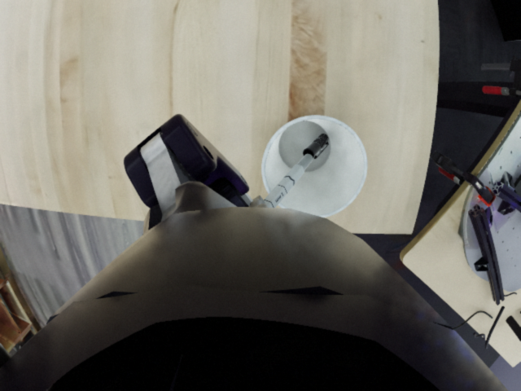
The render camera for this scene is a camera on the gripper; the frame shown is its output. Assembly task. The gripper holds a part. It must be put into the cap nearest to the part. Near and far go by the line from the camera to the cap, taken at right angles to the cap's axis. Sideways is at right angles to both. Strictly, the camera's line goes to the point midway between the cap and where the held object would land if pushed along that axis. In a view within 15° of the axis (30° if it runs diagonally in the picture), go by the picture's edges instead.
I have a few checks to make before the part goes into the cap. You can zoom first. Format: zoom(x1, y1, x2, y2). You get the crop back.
zoom(280, 130, 380, 230)
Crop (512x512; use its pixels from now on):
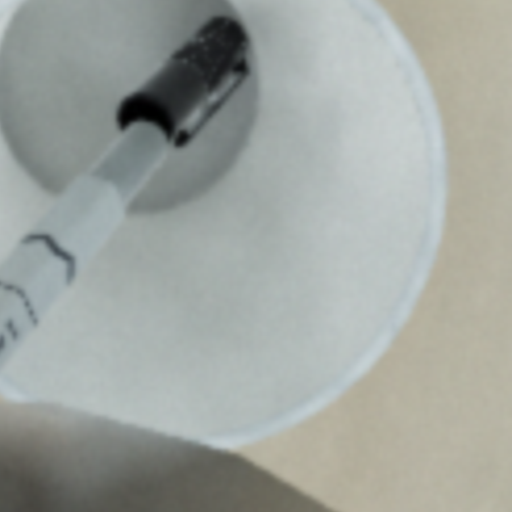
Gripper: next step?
Swing the part's rear end 4° away from the camera, pivoting on its leading end. Move the part 2.8 mm left and 3.5 mm away from the camera. Then guide it straight in.
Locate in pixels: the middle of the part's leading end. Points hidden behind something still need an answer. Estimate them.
(145, 143)
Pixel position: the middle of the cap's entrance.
(144, 122)
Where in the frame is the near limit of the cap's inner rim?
(159, 106)
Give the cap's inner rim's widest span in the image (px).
53
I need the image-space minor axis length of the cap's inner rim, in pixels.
43
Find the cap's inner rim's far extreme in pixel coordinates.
(129, 138)
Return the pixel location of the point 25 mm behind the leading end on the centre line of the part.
(97, 199)
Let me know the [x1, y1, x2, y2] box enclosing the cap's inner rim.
[120, 98, 169, 146]
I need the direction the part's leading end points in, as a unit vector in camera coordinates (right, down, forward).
[0.48, -0.50, 0.72]
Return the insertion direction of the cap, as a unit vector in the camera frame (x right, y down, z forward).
[0.53, -0.52, 0.67]
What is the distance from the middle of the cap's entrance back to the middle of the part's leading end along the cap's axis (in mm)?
9.6
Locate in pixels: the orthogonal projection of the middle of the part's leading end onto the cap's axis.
(124, 143)
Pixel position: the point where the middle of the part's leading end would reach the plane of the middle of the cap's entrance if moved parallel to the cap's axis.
(165, 122)
